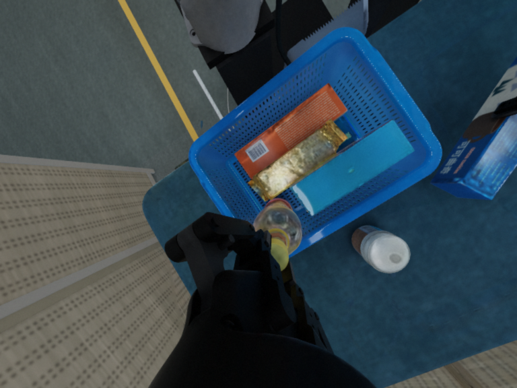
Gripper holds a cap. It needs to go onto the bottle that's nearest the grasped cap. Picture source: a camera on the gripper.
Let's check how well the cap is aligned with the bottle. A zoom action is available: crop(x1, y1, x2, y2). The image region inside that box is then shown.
crop(220, 210, 320, 310)
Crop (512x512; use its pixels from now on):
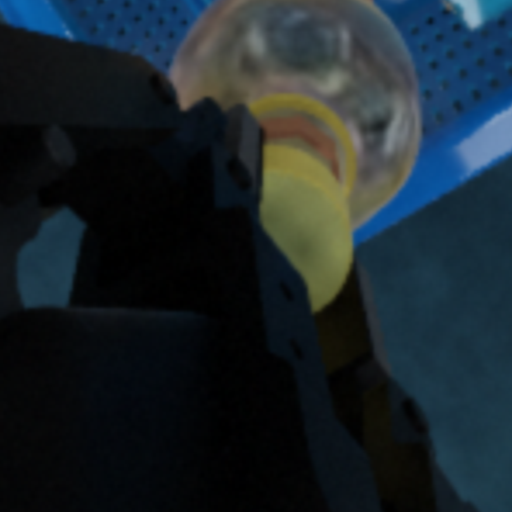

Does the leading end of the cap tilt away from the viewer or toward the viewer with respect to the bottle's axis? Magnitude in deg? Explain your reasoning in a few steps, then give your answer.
Leading end at x=273, y=214
10 mm back along its center line: x=271, y=239
If it were straight, that would be at x=271, y=237
The difference has a component of 1.7 px away from the viewer
At about 5.25 px/mm, that's 1.7 / 5.25 = 0.3 mm
Its rear end leans asin(0.3 / 10) = 2° that way, so its leading end points toward the viewer
So: 2° toward

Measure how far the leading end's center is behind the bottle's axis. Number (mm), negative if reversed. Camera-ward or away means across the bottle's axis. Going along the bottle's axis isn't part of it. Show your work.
Leading end at x=273, y=214, bottle at x=286, y=184
Gap along the axis ≈ 12.0 mm
Pushed straight on, it lands at x=275, y=190
Its miss has a component of 7.4 px away from the viewer
Scale that way ≈ 4.64 px/mm
Offset = 7.4 / 4.64 = 1.6 mm
So: 1.6

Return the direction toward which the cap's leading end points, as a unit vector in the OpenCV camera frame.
[0.13, -0.11, 0.99]
